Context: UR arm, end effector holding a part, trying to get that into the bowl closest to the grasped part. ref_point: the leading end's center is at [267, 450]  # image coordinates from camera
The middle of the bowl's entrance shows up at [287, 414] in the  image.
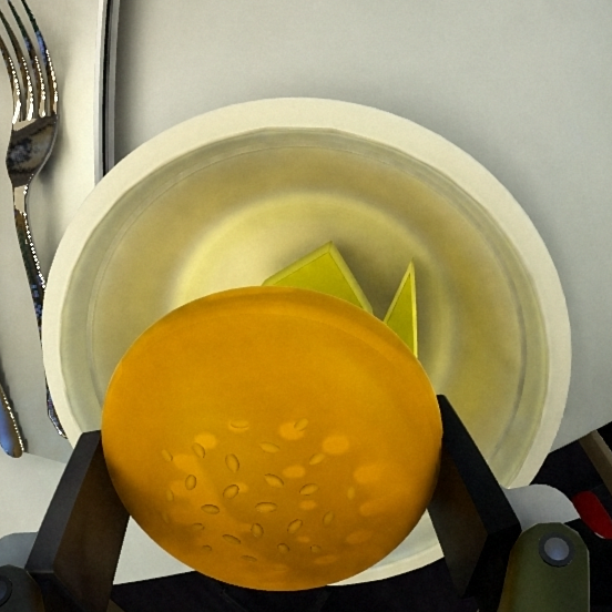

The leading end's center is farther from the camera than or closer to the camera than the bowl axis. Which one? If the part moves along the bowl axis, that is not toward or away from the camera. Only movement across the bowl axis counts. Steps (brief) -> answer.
Leading end at [267, 450], bowl at [287, 414]
Gap along the axis ≈ 25.0 mm
Pushed straight in, it lands at [285, 391]
Its miss has a component of 21.9 px closer to the camera
Scale that way ≈ 3.25 px/mm
Offset = 21.9 / 3.25 = 6.7 mm
=> closer
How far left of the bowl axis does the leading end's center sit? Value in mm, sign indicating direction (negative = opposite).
2.0
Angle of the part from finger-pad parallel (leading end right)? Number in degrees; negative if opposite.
10
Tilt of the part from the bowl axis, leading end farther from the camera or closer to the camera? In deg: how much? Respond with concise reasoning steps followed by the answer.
Leading end at [267, 450]
10 mm back along its center line: [259, 477]
If it were straight, that would be at [258, 481]
The difference has a component of 3.8 px closer to the camera
At about 3.86 px/mm, that's 3.8 / 3.86 = 1.0 mm
Its back end leans asin(1.0 / 10) = 6° that way, so its leading end points farther from the camera
=> farther, 6 degrees
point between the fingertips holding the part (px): [266, 431]
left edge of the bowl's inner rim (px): [57, 348]
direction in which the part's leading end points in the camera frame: [0.20, -0.38, 0.90]
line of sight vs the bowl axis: 33 degrees
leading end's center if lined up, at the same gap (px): [270, 475]
